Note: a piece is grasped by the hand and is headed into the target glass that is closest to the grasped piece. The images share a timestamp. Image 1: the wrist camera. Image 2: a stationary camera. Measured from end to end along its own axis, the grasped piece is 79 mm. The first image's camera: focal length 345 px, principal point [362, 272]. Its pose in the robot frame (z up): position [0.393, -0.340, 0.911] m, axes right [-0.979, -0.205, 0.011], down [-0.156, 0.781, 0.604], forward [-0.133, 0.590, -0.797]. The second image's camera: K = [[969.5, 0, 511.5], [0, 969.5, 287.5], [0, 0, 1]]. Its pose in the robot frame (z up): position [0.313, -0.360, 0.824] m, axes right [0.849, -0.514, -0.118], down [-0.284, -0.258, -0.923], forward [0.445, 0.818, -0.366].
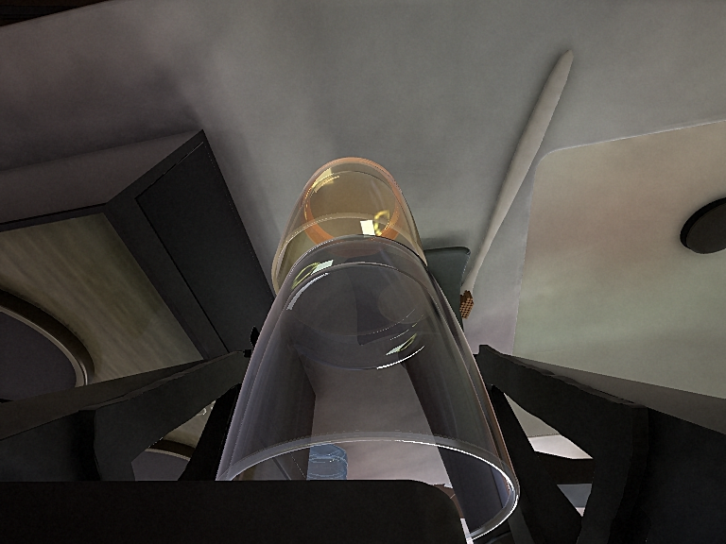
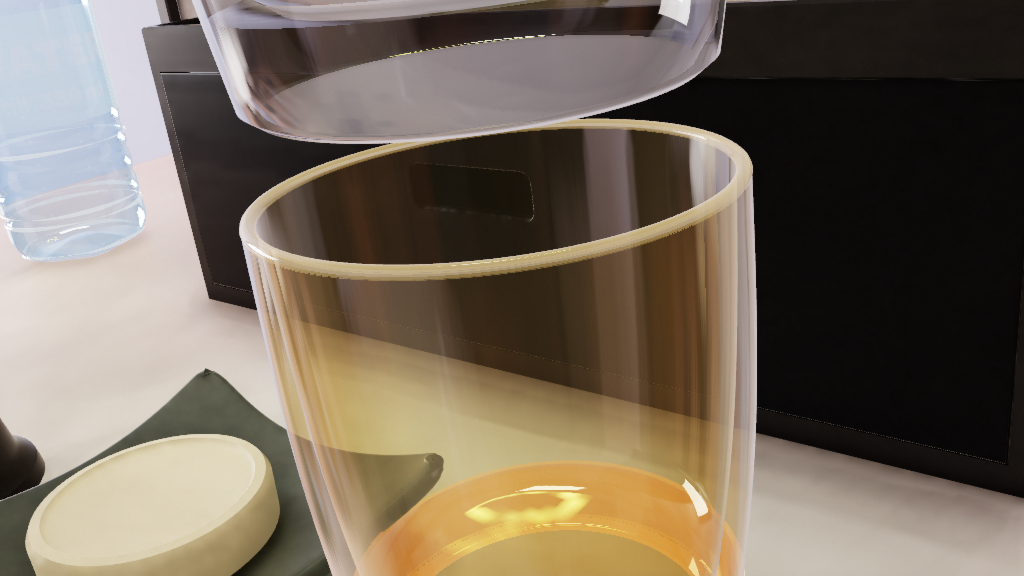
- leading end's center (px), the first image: [359, 296]
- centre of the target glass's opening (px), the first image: [350, 283]
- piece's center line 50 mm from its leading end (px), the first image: [363, 404]
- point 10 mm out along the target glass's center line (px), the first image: [349, 297]
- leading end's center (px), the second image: [478, 82]
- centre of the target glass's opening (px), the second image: [493, 177]
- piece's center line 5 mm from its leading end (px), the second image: [473, 43]
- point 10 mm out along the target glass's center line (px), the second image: [484, 107]
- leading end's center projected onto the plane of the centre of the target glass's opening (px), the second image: [492, 189]
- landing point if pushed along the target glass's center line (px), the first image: [359, 275]
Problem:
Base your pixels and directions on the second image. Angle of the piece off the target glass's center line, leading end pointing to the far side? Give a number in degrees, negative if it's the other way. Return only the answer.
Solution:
1.3
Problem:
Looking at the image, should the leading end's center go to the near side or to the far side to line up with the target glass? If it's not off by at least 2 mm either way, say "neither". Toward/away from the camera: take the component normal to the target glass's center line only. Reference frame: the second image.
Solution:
far side
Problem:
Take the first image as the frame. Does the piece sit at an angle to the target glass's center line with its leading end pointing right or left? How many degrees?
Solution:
left, 0.9°
